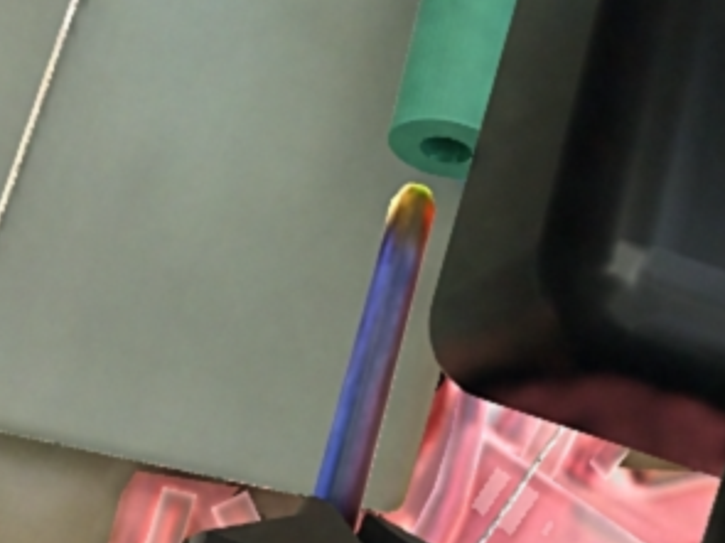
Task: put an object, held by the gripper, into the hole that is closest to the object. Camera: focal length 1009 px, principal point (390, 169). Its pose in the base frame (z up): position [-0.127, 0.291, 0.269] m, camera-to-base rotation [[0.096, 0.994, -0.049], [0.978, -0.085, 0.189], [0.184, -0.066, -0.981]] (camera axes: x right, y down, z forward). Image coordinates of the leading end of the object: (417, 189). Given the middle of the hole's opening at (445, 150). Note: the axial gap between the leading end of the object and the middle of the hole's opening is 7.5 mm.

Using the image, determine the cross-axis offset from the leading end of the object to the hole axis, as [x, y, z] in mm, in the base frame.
[-0.4, 3.1, 4.2]
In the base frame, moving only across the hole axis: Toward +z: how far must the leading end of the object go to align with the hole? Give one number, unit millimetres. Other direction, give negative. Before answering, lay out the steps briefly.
Move to the right ≈ 3.7 mm, along [0.30, 0.93, 0.21]
Move further from the camera ≈ -3.8 mm, along [0.40, 0.07, -0.91]
z: 3.7 × 0.21 + -3.8 × -0.91 = 4.2 mm
Answer: +4.2
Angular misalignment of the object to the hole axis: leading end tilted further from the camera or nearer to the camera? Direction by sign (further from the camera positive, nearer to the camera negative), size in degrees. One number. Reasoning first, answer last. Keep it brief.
Leading end at (417, 189)
50 mm back along its center line: (349, 453)
If it were straight, that would be at (360, 452)
The difference has a component of 4.5 px further from the camera
At about 1.19 px/mm, that's 4.5 / 1.19 = 3.8 mm
Its back end leans asin(3.8 / 50) = 4° that way, so its leading end points nearer to the camera
Answer: -4
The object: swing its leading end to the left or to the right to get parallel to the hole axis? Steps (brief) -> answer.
Leading end at (417, 189)
50 mm back along its center line: (349, 453)
If it were straight, that would be at (360, 452)
The difference has a component of 11.6 px to the left
At about 5.93 px/mm, that's 11.6 / 5.93 = 2.0 mm
Its back end leans asin(2.0 / 50) = 2° that way, so its leading end points to the right
Answer: Left
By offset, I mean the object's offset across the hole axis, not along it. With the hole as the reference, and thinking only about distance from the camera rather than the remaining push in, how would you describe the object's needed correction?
Closer to the camera
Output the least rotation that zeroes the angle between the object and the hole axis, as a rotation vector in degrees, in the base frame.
[-2, -4, 1]
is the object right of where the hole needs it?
no
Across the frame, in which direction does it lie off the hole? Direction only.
left
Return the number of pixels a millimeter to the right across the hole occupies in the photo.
5.3
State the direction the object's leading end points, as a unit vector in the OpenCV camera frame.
[0.24, -0.89, 0.38]
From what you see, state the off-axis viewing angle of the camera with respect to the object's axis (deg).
68
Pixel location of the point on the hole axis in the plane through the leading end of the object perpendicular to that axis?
(438, 184)
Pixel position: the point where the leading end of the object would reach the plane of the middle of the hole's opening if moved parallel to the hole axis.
(425, 155)
